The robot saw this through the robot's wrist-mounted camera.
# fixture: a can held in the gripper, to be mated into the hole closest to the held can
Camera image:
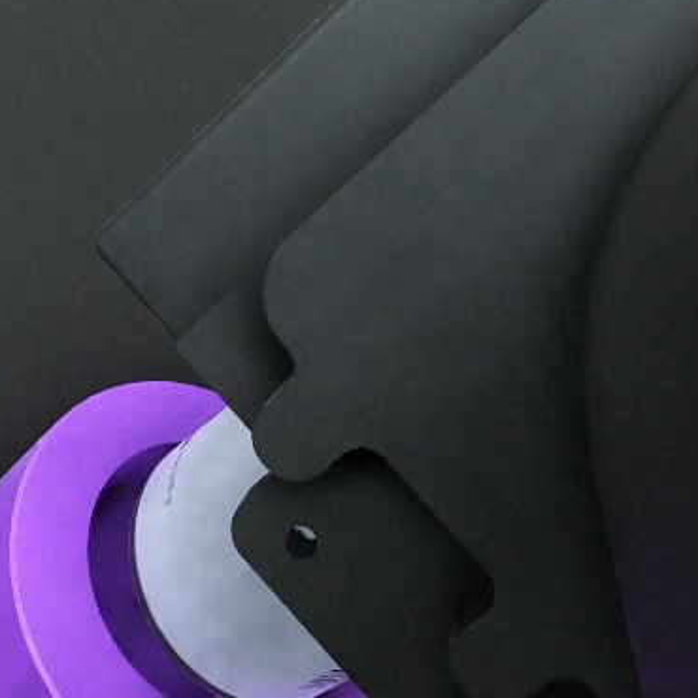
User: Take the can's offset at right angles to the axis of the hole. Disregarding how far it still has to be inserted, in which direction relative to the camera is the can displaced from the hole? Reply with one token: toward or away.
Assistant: away
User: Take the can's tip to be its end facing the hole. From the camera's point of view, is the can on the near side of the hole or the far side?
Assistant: The far side.
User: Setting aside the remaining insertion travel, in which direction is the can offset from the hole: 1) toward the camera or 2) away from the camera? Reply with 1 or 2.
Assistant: 2
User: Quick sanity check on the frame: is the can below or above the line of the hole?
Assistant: Below
